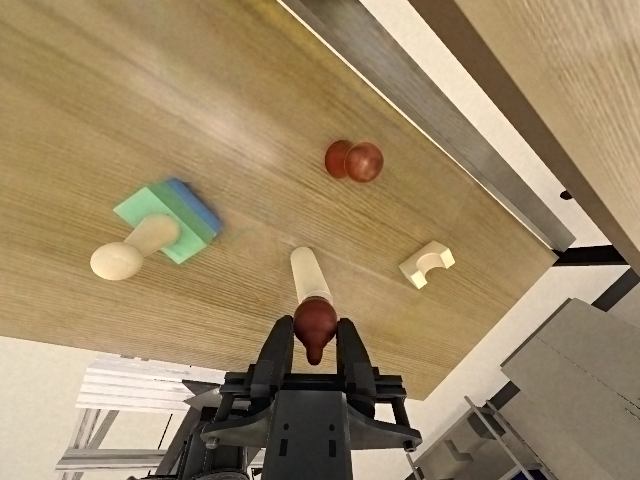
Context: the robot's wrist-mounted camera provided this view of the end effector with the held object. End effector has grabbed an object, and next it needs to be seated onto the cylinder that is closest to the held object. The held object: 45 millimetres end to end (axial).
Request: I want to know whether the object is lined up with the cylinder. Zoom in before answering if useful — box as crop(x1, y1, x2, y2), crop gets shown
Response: crop(240, 270, 370, 400)
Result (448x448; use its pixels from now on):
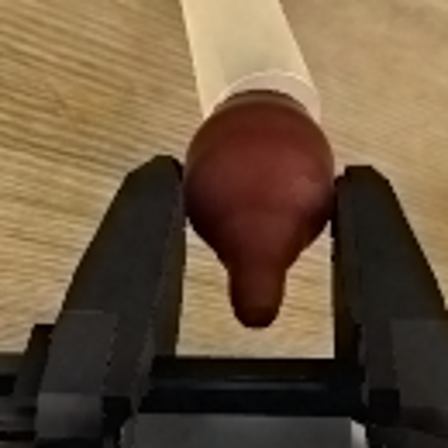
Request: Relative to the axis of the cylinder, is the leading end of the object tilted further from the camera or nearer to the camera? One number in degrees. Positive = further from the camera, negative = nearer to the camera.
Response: 3
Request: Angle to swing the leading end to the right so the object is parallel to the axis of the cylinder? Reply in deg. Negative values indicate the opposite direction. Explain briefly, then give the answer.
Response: Leading end at (260, 133)
30 mm back along its center line: (257, 243)
If it were straight, that would be at (292, 241)
The difference has a component of 33.7 px to the left
At about 5.32 px/mm, that's 33.7 / 5.32 = 6.3 mm
Its tail end leans asin(6.3 / 30) = 12° that way, so its leading end points to the right
=> -12
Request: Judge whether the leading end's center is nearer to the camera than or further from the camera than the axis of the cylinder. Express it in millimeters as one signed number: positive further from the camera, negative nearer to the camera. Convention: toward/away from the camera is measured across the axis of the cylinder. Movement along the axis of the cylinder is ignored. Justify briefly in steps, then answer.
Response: Leading end at (260, 133), cylinder at (265, 122)
Gap along the axis ≈ 12.4 mm
Pushed straight on, it lands at (250, 99)
Its miss has a component of 26.9 px nearer to the camera
Scale that way ≈ 3.16 px/mm
Offset = 26.9 / 3.16 = 8.5 mm
=> -8.5
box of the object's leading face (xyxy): [203, 87, 317, 177]
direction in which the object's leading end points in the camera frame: [0.00, -0.39, 0.92]
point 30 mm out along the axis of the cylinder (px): (294, 217)
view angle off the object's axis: 41°
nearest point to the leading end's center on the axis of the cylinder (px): (276, 157)
